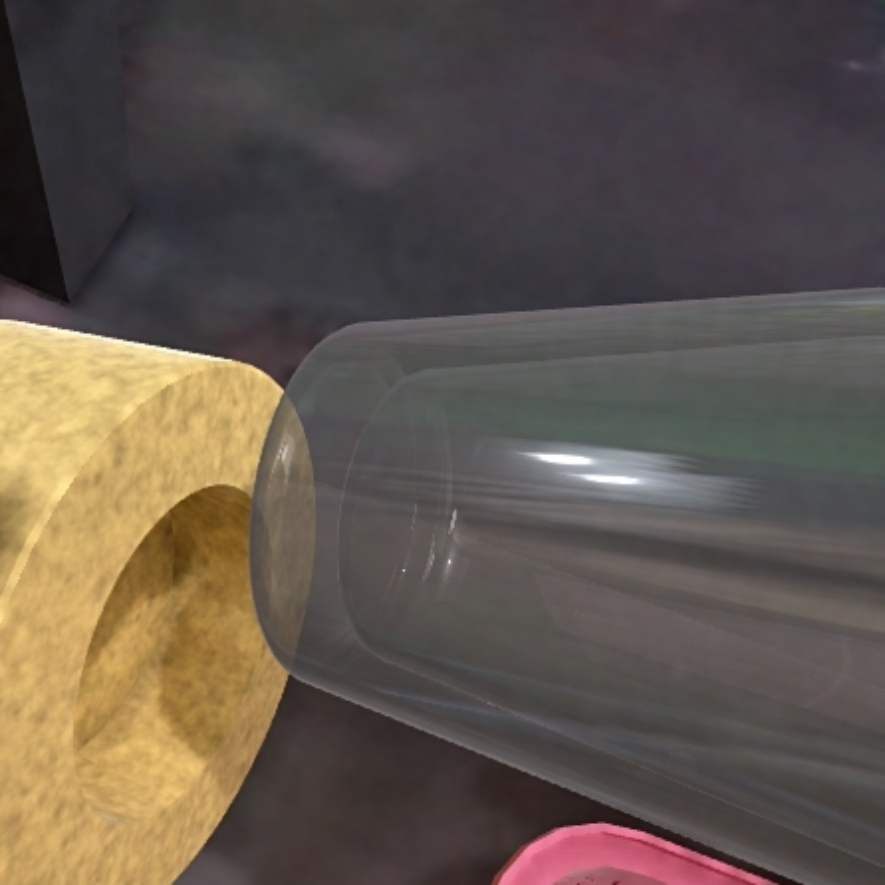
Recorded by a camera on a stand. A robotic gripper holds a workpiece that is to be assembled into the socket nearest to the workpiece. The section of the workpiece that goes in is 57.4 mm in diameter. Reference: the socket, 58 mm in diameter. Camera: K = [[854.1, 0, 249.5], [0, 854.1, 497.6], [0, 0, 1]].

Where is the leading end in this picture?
(342, 504)
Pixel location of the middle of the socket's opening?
(188, 653)
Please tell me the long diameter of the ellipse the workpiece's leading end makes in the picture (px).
358 px
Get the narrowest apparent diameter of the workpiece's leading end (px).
165 px
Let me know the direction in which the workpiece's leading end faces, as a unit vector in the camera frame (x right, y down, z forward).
[-0.83, -0.14, 0.54]
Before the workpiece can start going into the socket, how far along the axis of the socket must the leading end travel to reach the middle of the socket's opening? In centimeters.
2.18 cm
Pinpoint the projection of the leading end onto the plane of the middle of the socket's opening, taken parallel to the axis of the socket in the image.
(219, 473)
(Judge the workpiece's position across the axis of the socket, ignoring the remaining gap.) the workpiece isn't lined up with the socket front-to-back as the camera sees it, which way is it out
forward, toward the camera
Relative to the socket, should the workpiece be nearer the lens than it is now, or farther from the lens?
Farther
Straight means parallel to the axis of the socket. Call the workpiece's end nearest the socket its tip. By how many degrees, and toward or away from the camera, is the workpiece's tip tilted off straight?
6.9 degrees, away from the camera.
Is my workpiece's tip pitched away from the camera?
Yes.
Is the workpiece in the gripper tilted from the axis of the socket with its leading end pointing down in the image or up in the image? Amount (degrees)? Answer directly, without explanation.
down, 3.9°
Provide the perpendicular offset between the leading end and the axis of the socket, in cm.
3.09 cm
